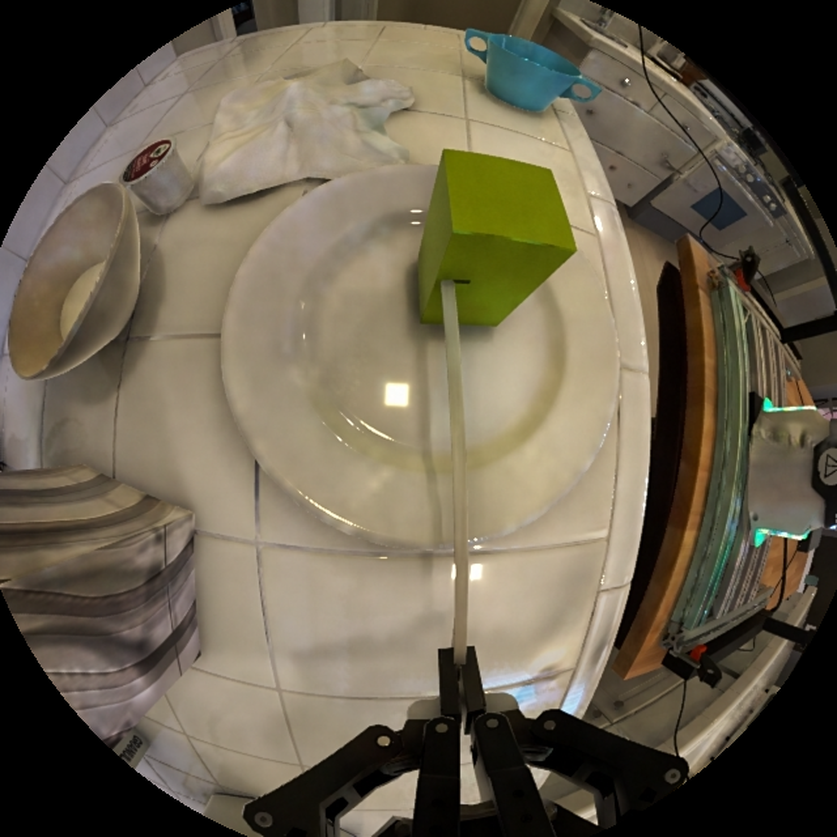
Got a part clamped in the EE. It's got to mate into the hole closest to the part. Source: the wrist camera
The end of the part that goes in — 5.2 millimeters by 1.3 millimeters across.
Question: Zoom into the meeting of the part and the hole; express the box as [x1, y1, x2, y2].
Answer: [400, 230, 540, 370]
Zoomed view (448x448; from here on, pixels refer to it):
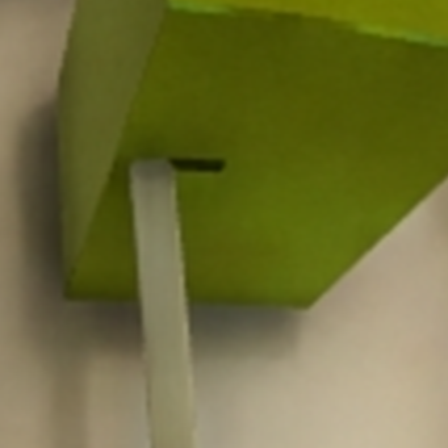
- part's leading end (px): (151, 162)
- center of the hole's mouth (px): (195, 165)
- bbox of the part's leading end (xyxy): [128, 157, 173, 167]
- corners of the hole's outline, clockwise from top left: (168, 157), (227, 161), (220, 172), (163, 169)
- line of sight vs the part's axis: 63°
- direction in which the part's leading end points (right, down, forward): [-0.04, -1.00, 0.04]
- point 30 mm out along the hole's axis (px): (213, 412)
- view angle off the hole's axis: 62°
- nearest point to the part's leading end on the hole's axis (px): (196, 174)
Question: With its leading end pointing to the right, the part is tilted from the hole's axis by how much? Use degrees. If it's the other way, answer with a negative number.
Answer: 0
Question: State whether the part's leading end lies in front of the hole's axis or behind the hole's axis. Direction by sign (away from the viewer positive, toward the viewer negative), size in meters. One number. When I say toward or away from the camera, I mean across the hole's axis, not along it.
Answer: -0.0037
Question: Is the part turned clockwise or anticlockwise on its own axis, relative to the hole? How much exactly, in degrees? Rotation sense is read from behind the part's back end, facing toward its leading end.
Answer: Hard to tell from this view: somewhere between 8° anticlockwise and 50° anticlockwise. A closer look or another angle would help.
